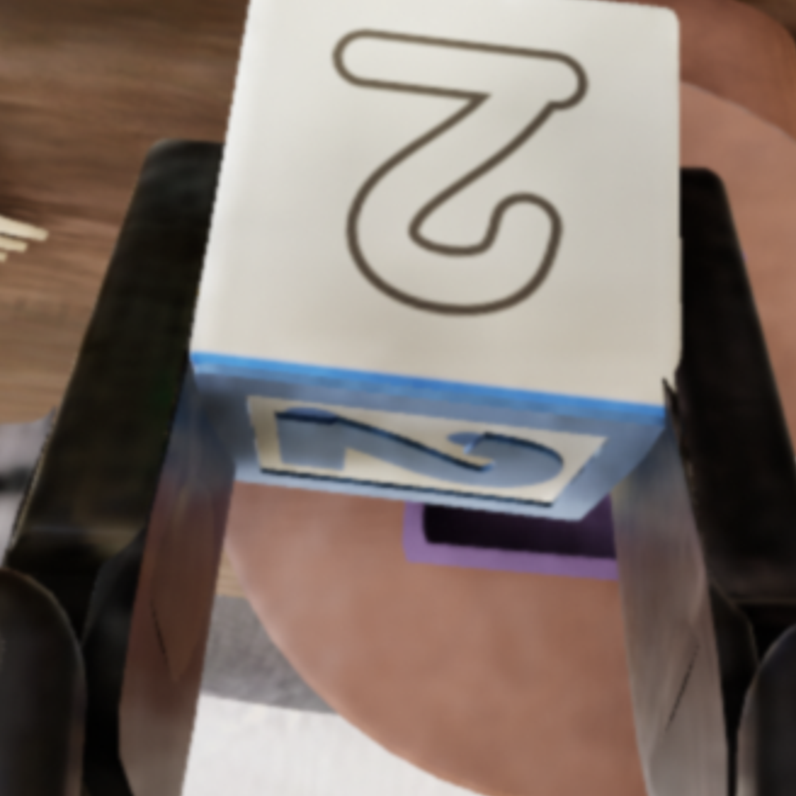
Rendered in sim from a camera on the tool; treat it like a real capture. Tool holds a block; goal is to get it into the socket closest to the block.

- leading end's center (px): [417, 328]
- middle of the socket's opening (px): [581, 396]
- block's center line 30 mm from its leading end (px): [453, 166]
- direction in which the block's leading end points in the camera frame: [-0.06, 0.42, 0.91]
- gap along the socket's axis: 22.5 mm
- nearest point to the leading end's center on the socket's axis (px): [623, 342]
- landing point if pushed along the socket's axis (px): [410, 385]
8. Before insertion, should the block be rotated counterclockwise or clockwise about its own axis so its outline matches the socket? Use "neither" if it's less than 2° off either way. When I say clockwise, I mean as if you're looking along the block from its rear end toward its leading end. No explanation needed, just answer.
neither
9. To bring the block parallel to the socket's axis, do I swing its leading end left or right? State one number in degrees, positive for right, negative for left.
+2
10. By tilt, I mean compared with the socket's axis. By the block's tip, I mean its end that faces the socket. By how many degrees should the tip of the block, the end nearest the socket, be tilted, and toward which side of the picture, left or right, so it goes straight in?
2° to the right
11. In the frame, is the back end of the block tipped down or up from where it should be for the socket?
up
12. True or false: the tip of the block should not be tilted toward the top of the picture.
False
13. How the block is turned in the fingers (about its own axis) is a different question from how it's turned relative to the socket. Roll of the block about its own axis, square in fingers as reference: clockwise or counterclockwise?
clockwise
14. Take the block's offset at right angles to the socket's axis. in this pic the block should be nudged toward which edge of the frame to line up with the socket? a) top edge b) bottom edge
b
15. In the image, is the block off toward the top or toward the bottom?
Top
